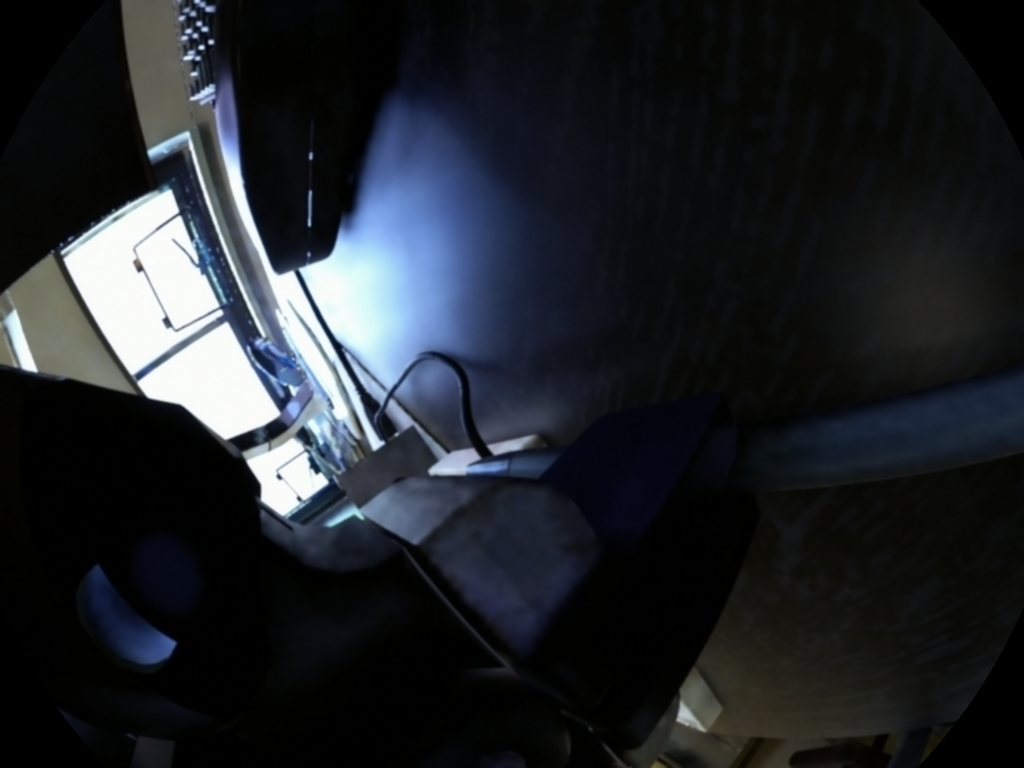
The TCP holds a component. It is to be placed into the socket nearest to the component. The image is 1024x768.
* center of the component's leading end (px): [472, 471]
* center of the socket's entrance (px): [402, 487]
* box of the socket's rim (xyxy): [392, 476, 412, 497]
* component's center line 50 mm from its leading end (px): [640, 466]
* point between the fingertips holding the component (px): [681, 461]
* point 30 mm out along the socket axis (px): [409, 485]
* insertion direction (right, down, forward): [-0.39, 0.28, 0.88]
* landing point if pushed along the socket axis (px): [402, 486]
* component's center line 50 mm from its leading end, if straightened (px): [582, 443]
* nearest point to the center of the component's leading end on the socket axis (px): [473, 472]

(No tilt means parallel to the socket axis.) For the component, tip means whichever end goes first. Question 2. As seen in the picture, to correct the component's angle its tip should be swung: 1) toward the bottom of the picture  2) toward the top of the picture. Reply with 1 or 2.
1

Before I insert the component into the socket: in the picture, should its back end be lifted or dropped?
Lifted

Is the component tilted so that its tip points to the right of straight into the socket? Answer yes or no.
no

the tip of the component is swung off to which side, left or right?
left

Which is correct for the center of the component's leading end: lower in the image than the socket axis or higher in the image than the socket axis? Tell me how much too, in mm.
higher, 0.5 mm
